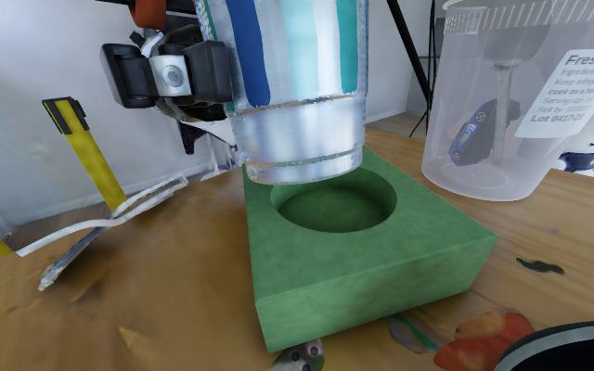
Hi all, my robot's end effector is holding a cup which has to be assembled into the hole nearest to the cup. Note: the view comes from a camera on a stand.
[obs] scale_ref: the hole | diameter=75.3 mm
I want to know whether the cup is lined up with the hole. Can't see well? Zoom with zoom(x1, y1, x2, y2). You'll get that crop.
zoom(160, 0, 500, 340)
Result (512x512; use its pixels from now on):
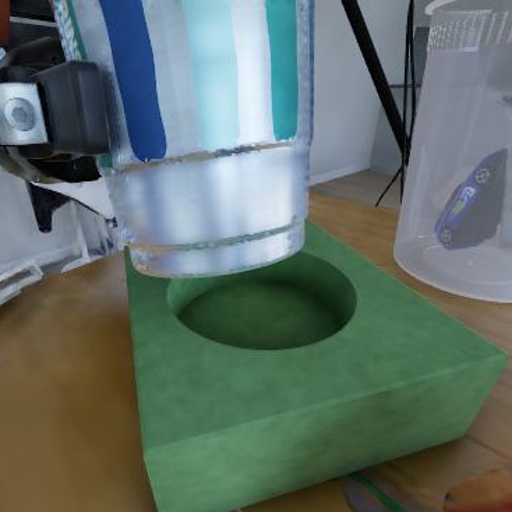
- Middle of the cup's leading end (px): (217,251)
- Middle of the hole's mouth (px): (258,285)
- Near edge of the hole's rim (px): (264,350)
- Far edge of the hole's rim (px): (254,245)
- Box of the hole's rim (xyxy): [167, 245, 357, 350]
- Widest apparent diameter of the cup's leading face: 172 px
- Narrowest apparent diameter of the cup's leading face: 42 px
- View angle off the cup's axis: 76 deg
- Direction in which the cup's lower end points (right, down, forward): [0.15, 0.94, 0.31]
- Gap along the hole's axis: 16.2 mm
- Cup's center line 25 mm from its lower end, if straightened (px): (215,187)
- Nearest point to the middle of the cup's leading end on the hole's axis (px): (259,250)
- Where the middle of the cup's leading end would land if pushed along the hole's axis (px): (218,285)
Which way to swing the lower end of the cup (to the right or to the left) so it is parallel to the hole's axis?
Left
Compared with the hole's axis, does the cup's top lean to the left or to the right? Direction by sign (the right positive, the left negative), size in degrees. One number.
-7
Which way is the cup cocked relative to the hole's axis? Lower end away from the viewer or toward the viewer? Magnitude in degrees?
Toward, 13 deg
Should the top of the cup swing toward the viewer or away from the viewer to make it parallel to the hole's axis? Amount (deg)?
Toward, 13 deg
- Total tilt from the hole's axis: 14 deg
